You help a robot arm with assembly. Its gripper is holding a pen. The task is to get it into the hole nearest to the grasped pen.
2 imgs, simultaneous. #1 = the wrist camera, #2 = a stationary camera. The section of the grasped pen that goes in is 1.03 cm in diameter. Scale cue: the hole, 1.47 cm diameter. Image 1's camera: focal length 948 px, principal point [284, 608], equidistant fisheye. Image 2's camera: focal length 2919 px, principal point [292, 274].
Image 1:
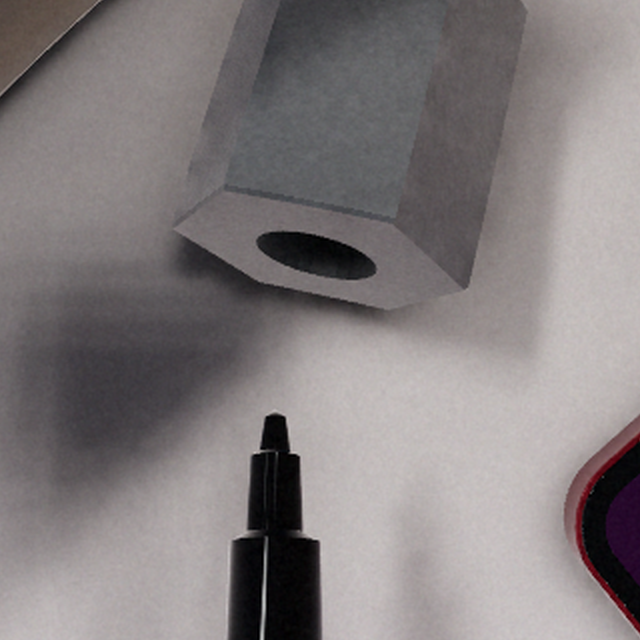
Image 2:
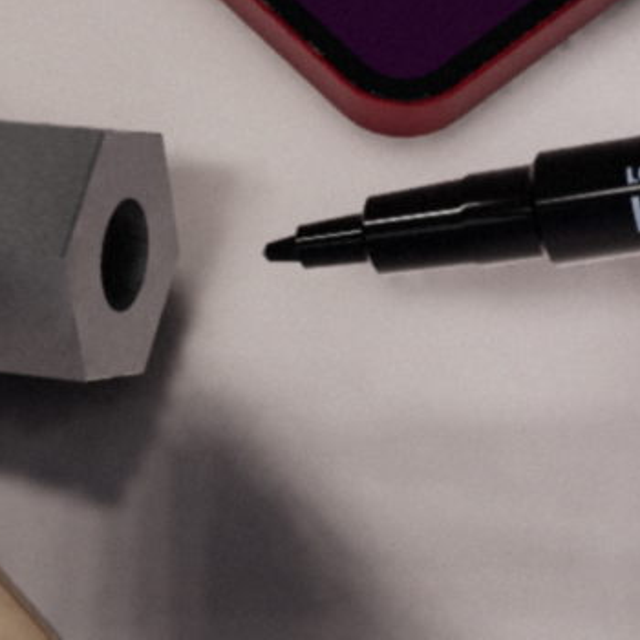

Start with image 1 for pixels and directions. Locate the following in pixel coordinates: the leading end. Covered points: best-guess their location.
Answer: [275, 408]
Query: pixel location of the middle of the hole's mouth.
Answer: [316, 256]
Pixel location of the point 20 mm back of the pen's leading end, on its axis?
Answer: [274, 587]
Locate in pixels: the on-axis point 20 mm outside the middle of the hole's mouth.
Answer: [275, 414]
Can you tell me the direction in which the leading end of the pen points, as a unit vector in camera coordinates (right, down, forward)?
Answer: [0.00, -1.00, 0.03]
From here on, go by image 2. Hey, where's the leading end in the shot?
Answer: [261, 254]
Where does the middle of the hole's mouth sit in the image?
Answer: [125, 255]
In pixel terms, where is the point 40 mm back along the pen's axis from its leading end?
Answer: [572, 205]
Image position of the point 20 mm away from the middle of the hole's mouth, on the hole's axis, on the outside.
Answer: [269, 270]
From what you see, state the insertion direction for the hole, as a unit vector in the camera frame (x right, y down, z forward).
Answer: [-0.93, -0.10, 0.35]
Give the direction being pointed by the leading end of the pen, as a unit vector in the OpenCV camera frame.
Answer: [-0.95, 0.15, 0.28]
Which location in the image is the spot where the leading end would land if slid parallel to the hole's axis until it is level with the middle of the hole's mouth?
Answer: [117, 239]
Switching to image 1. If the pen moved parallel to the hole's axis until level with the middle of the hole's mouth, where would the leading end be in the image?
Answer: [317, 246]
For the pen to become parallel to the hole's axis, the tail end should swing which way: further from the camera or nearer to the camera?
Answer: Further
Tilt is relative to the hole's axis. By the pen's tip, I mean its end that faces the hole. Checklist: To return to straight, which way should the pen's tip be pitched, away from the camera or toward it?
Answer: The tip should be pitched 5° toward the camera.
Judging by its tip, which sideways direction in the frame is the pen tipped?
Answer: Left
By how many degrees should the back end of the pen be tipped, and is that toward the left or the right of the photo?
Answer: 14°, toward the left.
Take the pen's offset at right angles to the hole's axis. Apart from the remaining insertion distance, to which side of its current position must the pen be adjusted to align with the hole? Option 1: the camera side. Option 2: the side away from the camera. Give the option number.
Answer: 2
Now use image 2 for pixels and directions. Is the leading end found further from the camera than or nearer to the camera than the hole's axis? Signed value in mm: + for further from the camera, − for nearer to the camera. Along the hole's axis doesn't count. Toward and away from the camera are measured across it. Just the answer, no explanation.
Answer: -3.0
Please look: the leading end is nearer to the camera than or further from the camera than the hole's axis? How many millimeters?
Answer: Nearer, 3.0 mm
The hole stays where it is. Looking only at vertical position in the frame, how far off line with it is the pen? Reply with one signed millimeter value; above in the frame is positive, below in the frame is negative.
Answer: +1.9 mm
